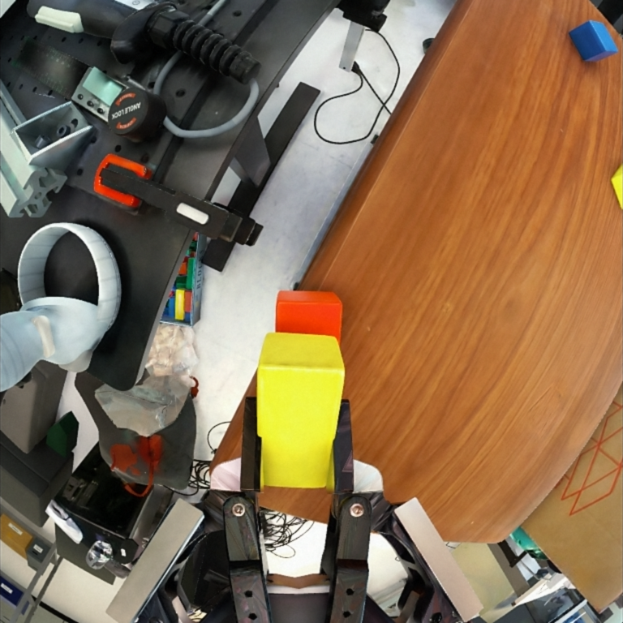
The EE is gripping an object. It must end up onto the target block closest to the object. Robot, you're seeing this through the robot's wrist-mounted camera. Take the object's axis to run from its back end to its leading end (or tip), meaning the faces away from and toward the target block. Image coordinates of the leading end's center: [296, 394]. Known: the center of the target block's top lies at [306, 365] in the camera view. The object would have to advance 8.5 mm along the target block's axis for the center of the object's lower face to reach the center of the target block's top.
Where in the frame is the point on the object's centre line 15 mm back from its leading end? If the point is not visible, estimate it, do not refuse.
[297, 414]

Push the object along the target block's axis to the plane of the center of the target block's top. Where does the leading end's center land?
[296, 386]

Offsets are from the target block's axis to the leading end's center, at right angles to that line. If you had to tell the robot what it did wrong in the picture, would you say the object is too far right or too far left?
I'd say it's too far left.

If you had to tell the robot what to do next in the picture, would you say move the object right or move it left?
I'd say move it right.

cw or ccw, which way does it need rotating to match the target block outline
ccw

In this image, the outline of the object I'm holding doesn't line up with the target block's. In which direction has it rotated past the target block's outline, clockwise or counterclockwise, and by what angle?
Clockwise, 2°.

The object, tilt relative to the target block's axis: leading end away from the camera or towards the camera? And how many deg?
5 degrees towards

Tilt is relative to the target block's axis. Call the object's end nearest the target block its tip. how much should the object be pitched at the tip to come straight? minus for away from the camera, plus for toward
-5°

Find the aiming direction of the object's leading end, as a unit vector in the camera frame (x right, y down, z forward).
[-0.04, -0.31, 0.95]

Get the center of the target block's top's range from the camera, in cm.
14.4 cm

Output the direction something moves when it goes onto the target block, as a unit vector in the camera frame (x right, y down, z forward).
[-0.07, -0.23, 0.97]

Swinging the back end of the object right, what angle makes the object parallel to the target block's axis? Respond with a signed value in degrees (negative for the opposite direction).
2

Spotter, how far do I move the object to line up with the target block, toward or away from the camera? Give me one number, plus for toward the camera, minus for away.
+10.0 mm

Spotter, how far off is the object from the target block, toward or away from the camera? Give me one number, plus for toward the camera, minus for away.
-10.0 mm

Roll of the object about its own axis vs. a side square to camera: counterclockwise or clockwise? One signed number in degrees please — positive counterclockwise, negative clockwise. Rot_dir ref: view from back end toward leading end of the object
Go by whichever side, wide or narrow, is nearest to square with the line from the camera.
-4

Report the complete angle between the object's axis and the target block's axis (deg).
5
